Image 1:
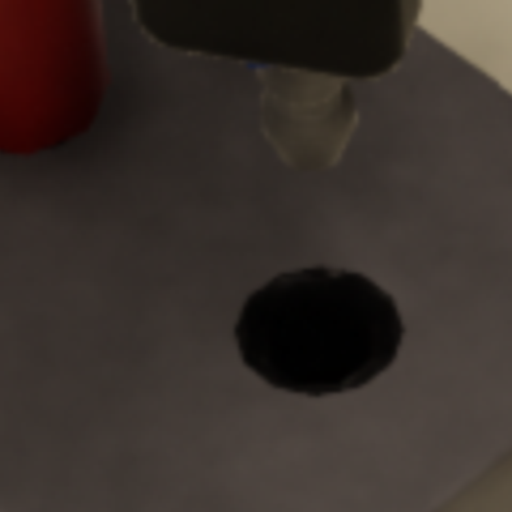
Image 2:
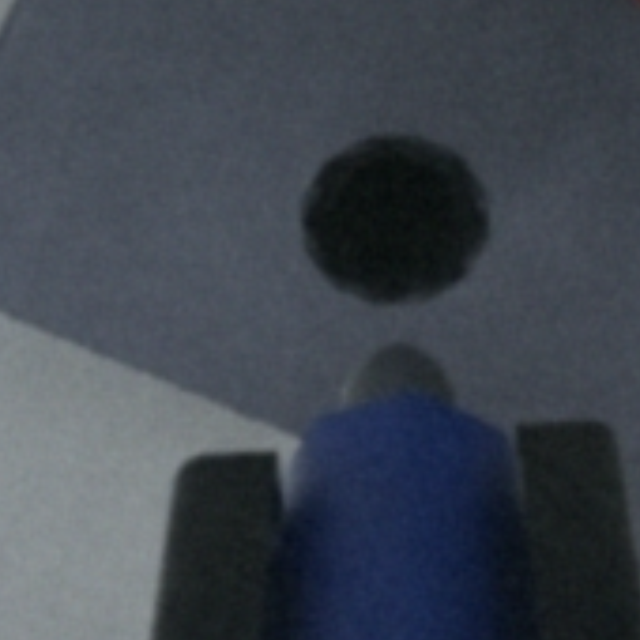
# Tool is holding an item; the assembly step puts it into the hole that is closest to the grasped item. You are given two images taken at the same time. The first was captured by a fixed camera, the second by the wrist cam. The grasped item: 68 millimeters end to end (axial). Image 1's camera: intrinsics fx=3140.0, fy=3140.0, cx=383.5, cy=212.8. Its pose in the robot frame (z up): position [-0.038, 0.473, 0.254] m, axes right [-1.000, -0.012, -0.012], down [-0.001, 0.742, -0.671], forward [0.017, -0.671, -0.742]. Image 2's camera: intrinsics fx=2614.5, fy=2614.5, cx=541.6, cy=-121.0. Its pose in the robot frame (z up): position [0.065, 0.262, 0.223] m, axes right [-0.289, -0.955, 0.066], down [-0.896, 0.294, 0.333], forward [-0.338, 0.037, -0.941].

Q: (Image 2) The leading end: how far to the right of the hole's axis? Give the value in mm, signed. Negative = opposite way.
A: -0.1

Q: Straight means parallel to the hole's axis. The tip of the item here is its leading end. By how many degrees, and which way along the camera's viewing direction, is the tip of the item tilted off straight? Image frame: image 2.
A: 2° away from the camera

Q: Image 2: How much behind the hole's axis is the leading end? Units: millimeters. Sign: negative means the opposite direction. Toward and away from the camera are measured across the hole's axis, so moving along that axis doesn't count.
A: +0.1
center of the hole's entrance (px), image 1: [319, 330]
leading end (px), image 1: [312, 153]
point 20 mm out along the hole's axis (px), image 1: [312, 181]
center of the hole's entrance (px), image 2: [395, 221]
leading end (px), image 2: [399, 373]
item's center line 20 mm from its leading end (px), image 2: [401, 521]
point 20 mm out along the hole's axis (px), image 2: [399, 346]
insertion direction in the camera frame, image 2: [-0.07, -0.33, 0.94]
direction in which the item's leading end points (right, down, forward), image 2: [-0.06, -0.30, 0.95]
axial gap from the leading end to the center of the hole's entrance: 23.7 mm
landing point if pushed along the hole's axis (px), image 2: [395, 222]
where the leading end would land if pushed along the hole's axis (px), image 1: [319, 330]

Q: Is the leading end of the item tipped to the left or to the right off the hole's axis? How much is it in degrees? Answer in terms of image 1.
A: 2° right
